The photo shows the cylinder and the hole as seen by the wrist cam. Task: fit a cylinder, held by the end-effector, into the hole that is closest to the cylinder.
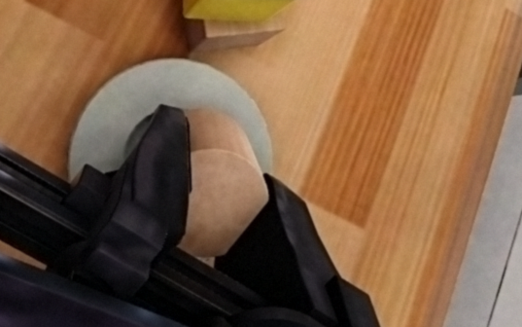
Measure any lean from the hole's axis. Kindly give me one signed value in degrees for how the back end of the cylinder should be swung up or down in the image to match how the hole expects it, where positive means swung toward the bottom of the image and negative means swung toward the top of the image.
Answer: -25°
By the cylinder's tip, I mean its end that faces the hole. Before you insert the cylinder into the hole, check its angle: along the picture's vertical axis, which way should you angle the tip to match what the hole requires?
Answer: Down
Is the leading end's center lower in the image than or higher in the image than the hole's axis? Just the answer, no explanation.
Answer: Higher
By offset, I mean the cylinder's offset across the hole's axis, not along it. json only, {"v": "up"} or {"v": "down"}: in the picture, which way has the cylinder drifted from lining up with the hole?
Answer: {"v": "up"}
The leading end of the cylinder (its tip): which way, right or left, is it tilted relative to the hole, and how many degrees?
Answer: Right, 8°
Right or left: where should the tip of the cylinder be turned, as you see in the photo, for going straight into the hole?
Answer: left
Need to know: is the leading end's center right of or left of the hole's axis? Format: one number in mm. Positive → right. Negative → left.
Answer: +5.3
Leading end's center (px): (200, 155)
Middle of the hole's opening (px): (175, 160)
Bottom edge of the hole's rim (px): (174, 214)
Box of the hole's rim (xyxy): [122, 107, 226, 214]
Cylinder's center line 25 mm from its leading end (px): (207, 198)
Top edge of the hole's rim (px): (176, 107)
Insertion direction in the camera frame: [-0.30, 0.17, 0.94]
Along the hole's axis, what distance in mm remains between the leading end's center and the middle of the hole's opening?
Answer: Unclear when looking along the axis: about 6 to 24 mm. A look from the side would settle it.
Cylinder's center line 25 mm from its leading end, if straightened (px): (224, 154)
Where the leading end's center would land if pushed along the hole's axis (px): (193, 155)
